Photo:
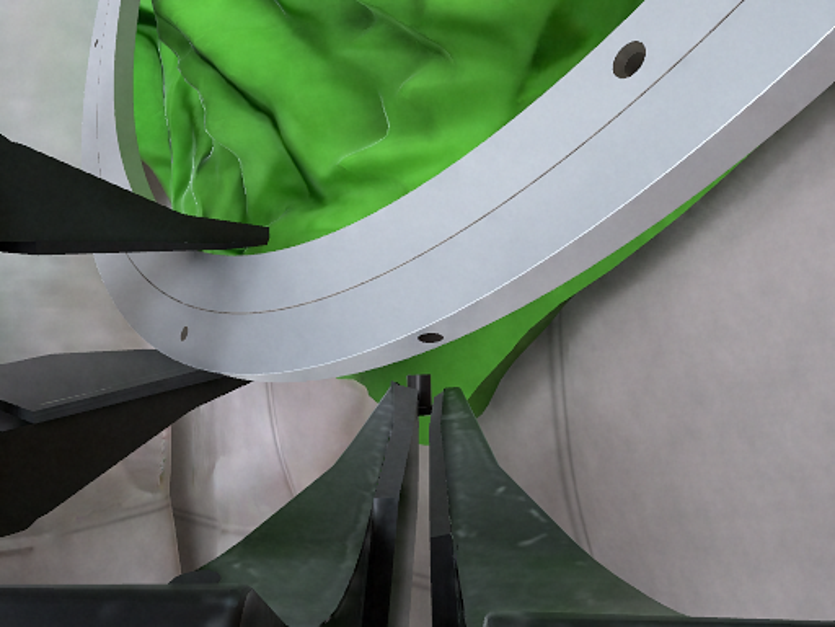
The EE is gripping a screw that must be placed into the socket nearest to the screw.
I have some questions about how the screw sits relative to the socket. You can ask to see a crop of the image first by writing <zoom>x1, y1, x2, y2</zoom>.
<zoom>340, 290, 510, 460</zoom>
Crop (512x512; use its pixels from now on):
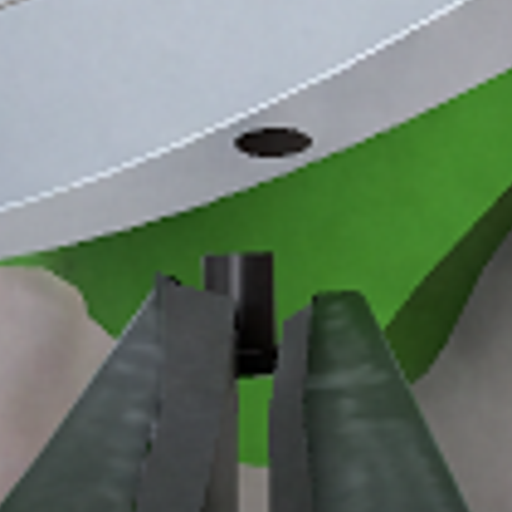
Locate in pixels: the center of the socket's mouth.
(273, 142)
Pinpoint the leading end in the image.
(238, 253)
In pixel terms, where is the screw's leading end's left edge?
(202, 254)
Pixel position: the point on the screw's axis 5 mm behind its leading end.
(240, 340)
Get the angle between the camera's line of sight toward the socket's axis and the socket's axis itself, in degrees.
67.8°
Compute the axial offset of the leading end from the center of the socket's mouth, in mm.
5 mm
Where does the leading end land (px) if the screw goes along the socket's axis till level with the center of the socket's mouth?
(237, 177)
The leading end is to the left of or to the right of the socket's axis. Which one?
Left
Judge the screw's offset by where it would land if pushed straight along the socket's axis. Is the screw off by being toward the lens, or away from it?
Away from the lens, 5 mm.
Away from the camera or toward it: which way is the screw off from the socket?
away
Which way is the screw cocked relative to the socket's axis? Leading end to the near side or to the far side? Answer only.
Near side
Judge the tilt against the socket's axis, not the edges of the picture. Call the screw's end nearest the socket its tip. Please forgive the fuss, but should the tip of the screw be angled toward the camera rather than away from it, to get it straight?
No
